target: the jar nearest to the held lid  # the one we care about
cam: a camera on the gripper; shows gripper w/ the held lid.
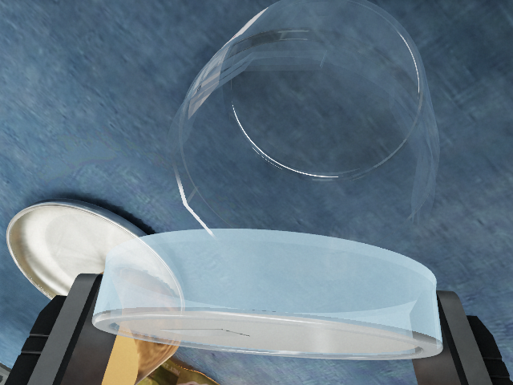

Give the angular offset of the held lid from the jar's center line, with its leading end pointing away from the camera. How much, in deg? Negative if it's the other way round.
-24
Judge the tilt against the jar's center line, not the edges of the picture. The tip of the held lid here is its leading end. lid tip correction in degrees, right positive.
14
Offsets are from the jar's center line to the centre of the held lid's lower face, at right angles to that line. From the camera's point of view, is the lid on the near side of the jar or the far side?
The far side.
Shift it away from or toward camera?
Toward
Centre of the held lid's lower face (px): (267, 285)
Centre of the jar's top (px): (288, 189)
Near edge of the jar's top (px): (325, 67)
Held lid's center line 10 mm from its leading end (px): (264, 323)
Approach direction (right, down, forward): [0.26, -0.60, 0.76]
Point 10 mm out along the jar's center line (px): (281, 210)
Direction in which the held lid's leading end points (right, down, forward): [0.07, -0.89, 0.44]
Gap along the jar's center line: 25.3 mm
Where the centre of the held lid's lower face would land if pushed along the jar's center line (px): (285, 223)
